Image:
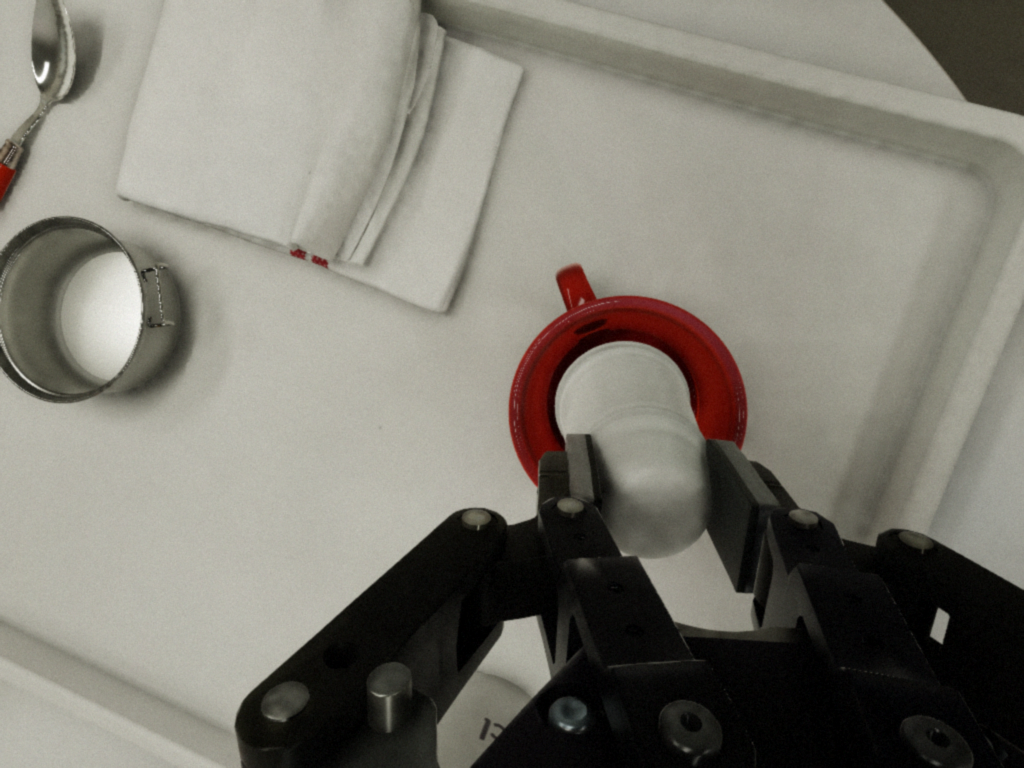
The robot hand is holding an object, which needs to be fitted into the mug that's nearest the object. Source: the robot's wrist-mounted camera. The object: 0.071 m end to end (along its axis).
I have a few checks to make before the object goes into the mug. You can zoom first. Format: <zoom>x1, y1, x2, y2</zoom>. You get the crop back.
<zoom>410, 190, 780, 560</zoom>
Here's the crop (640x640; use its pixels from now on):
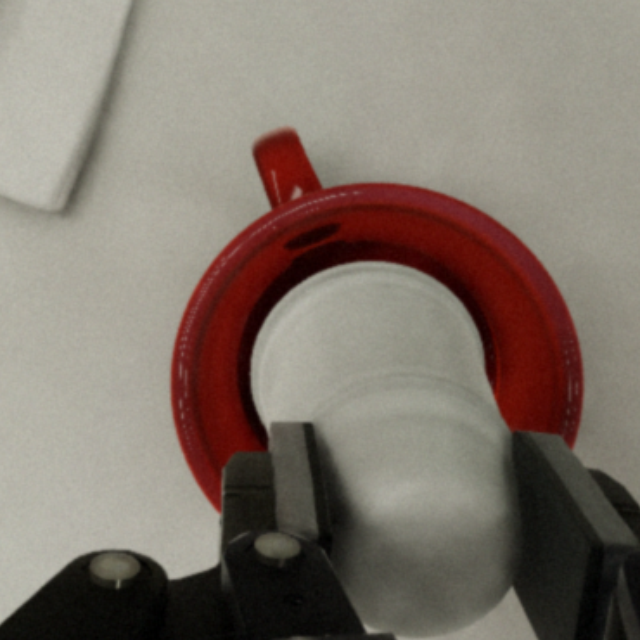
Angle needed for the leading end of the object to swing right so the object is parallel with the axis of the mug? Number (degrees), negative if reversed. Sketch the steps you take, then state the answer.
Leading end at (365, 371)
50 mm back along its center line: (406, 491)
If it were straight, that would be at (368, 386)
The difference has a component of 38.8 px right
At about 6.63 px/mm, that's 38.8 / 6.63 = 5.9 mm
Its rear end leans asin(5.9 / 50) = 7° that way, so its leading end points left
=> 7
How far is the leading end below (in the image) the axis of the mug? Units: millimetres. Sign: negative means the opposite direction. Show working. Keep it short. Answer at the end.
Leading end at (365, 371), mug at (372, 385)
Gap along the axis ≈ 28.7 mm
Pushed straight in, it lands at (364, 365)
Its miss has a component of 20.6 px toward the top of the picture
Scale that way ≈ 4.44 px/mm
Offset = 20.6 / 4.44 = 4.6 mm
=> -4.6
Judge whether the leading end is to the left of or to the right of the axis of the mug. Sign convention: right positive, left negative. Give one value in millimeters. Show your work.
Leading end at (365, 371), mug at (372, 385)
Gap along the axis ≈ 28.7 mm
Pushed straight in, it lands at (364, 365)
Its miss has a component of 7.7 px left
Scale that way ≈ 4.51 px/mm
Offset = 7.7 / 4.51 = 1.7 mm
=> -1.7
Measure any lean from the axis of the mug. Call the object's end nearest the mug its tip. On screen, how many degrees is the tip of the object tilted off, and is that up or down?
19°, up
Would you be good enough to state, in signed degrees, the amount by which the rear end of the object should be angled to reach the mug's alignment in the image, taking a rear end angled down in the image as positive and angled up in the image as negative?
-19°
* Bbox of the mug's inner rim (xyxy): [190, 204, 563, 566]
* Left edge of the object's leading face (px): (250, 375)
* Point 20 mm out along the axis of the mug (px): (373, 391)
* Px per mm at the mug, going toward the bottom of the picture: 4.4
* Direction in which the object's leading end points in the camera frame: [0.04, -0.34, 0.94]
